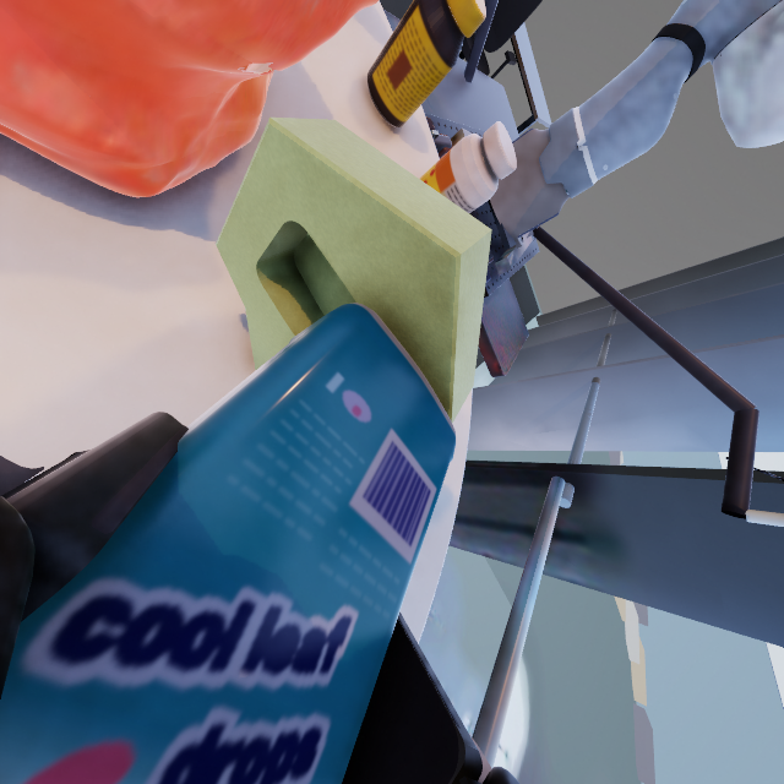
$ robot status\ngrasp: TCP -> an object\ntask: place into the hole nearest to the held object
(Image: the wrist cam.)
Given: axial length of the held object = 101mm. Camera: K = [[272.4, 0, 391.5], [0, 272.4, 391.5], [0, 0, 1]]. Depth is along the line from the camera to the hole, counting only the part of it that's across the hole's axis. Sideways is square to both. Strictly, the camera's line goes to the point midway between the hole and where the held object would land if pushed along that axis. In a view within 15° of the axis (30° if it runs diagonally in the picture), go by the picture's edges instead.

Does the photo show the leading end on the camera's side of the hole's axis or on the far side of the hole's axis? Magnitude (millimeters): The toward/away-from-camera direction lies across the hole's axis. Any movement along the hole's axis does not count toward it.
11.3 mm to the camera's side
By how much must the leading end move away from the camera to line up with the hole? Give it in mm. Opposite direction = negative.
11.3
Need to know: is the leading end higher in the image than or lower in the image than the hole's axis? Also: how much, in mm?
26.5 mm lower
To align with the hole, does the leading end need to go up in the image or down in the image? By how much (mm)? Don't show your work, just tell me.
26.5 mm up
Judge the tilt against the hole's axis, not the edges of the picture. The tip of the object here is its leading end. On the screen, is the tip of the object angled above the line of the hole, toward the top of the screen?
Yes
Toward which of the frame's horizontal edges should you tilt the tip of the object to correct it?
Toward the bottom edge
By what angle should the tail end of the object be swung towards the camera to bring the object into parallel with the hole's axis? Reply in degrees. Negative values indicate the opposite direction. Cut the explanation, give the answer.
-3.0
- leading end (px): [386, 382]
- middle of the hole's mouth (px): [328, 332]
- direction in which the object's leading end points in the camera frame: [0.41, -0.65, 0.64]
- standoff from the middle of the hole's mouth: 3.7 mm
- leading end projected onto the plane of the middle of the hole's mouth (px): [392, 376]
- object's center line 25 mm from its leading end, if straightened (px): [341, 432]
